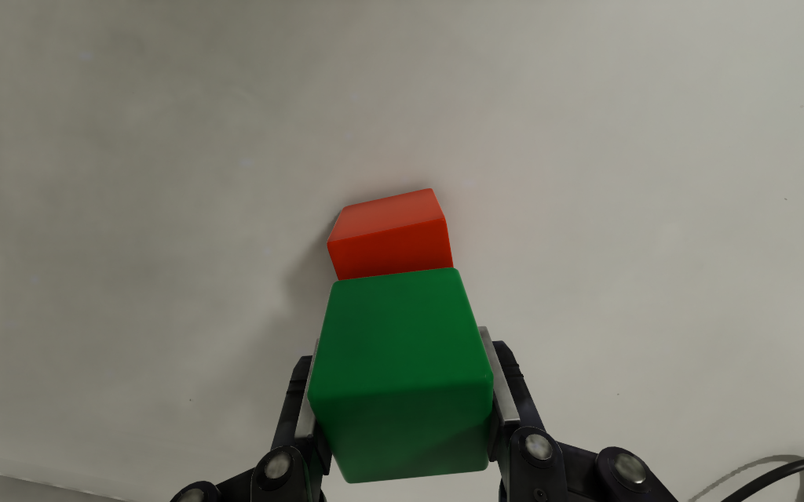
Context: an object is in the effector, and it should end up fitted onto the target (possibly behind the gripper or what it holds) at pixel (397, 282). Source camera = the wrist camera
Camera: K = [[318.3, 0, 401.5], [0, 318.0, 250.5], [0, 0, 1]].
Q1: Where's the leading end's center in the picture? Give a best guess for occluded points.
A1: [401, 319]
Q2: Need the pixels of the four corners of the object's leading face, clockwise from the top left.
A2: [331, 279], [457, 264], [460, 352], [356, 363]
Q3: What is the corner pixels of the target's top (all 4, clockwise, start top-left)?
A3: [324, 242], [446, 217], [462, 317], [357, 336]
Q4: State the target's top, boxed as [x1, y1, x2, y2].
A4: [324, 217, 462, 336]
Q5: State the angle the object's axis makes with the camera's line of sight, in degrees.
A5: 44°
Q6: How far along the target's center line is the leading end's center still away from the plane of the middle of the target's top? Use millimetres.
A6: 6.4 mm
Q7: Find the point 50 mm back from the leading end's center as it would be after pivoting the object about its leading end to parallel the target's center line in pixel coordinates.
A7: [405, 428]
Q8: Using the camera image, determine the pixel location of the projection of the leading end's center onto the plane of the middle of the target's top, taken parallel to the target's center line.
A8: [401, 310]
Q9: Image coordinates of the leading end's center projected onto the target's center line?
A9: [398, 290]
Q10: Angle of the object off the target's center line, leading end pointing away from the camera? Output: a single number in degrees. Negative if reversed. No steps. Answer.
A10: -7
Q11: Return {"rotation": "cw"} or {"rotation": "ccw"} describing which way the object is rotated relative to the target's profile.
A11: {"rotation": "cw"}
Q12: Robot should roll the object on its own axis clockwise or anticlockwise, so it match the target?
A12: anticlockwise
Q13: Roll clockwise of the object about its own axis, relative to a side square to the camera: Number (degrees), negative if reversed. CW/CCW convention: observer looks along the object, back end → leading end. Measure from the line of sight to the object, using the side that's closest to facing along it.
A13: -4
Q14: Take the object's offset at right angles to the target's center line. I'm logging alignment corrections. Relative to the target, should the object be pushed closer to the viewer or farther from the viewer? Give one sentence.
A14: It should be pushed closer to the viewer.
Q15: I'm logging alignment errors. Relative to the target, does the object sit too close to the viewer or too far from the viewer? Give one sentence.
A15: It sits too far from the viewer.
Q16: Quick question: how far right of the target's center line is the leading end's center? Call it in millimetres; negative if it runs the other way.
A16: +1.1
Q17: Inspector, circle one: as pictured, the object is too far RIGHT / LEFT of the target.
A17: Right
